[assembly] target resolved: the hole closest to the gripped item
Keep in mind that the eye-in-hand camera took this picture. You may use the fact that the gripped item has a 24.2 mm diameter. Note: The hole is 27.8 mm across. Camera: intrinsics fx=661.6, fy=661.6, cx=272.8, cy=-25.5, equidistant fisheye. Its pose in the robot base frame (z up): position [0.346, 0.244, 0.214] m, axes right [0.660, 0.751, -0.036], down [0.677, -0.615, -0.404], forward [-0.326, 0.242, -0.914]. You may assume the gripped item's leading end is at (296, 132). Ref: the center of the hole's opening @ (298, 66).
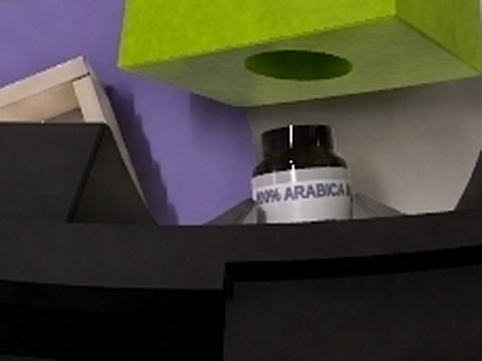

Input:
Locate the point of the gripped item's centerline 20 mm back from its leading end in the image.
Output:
(304, 212)

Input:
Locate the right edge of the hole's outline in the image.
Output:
(352, 68)

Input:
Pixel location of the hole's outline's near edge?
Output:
(298, 50)

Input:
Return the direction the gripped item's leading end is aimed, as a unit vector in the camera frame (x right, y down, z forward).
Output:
[-0.08, -0.90, 0.42]

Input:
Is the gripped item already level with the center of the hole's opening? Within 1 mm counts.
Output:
No

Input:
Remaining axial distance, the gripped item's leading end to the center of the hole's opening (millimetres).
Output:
17 mm

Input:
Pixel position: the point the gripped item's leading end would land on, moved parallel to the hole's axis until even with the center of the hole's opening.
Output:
(299, 69)

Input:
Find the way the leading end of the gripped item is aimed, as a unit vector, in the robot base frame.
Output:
[-0.80, 0.59, -0.02]

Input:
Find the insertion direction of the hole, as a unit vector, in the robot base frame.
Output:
[-0.72, 0.70, 0.00]

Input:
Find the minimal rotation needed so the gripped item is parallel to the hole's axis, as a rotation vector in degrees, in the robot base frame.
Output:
[1, 1, -8]

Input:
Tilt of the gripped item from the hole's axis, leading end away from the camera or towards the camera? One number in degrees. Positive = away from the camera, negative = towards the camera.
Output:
+1

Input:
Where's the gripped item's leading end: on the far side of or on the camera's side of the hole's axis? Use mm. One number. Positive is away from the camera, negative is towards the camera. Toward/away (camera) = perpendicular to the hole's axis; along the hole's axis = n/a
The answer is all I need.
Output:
+2
